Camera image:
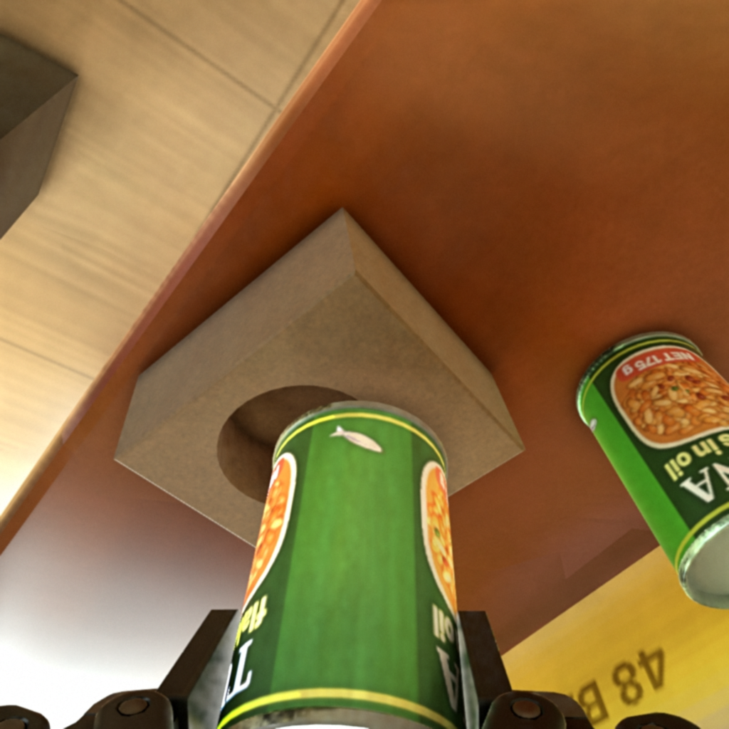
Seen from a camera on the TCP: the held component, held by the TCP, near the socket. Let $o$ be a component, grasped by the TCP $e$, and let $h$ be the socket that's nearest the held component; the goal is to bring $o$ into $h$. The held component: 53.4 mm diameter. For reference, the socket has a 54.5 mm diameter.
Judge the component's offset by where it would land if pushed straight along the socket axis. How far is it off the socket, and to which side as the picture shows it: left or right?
18.0 mm to the right

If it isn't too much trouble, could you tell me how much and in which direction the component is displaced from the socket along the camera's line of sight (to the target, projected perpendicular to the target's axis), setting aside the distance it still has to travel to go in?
3.6 mm toward the camera

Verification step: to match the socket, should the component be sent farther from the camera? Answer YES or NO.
YES

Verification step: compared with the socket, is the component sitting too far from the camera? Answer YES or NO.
NO

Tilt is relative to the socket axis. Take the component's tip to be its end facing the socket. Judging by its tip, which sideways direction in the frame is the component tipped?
Right

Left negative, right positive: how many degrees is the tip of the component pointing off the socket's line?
9°

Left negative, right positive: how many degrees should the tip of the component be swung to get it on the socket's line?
-9°
